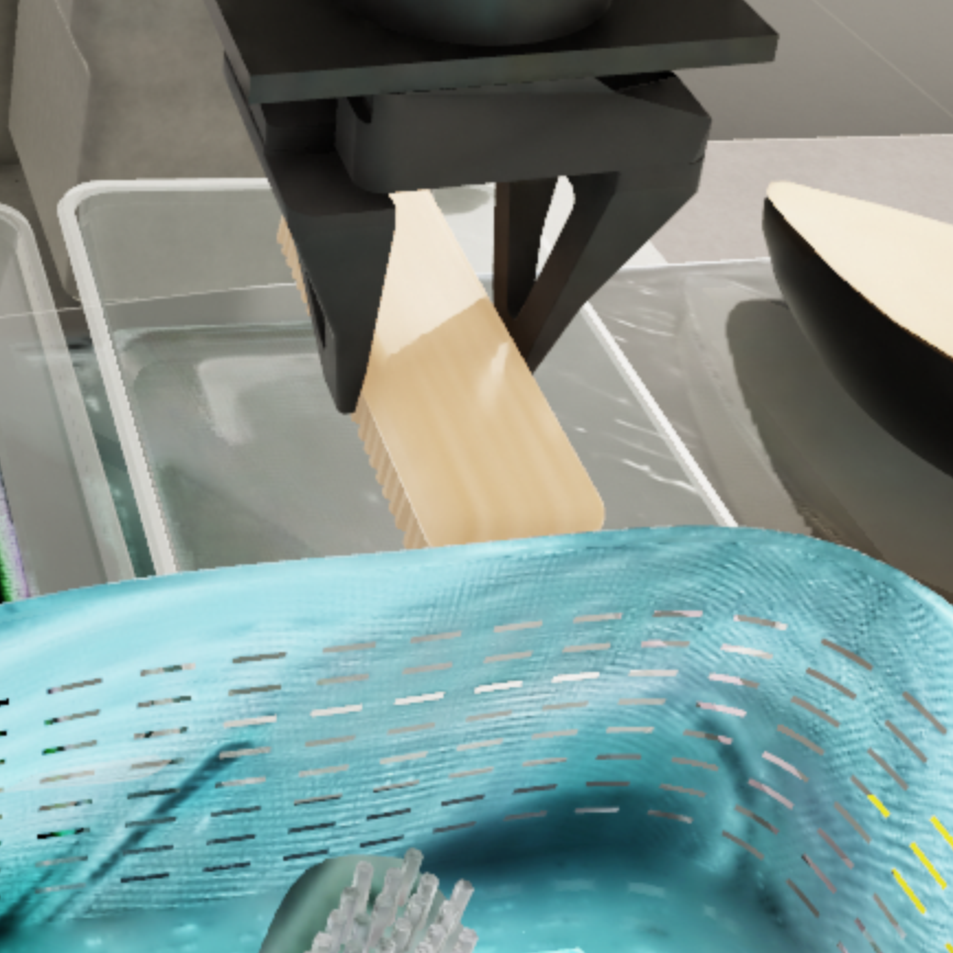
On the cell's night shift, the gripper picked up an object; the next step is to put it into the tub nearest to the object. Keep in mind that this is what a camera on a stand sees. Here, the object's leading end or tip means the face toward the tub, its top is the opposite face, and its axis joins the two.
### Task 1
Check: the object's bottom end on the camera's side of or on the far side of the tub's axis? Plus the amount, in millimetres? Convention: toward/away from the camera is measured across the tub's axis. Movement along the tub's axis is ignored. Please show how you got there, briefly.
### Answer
Leading end at [408, 397], tub at [390, 388]
Gap along the axis ≈ 2.6 mm
Pushed straight in, it lands at [406, 406]
Its miss has a component of 13.4 px towards the camera
Scale that way ≈ 2.56 px/mm
Offset = 13.4 / 2.56 = 5.2 mm
Answer: Camera's side, 5.2 mm
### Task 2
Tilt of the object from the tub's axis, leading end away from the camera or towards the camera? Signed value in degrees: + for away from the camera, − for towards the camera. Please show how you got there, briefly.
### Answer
If it were straight, the object would be seen about 53° from end-on
It's seen about 53° from end-on
Its top leans 53 - 53 = 0°
Answer: 0
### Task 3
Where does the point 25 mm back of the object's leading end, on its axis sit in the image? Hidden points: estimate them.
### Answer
[432, 311]
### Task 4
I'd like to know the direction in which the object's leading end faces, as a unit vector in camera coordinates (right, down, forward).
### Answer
[-0.17, 0.85, 0.51]
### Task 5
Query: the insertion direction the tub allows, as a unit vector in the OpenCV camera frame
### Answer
[-0.15, 0.85, 0.50]
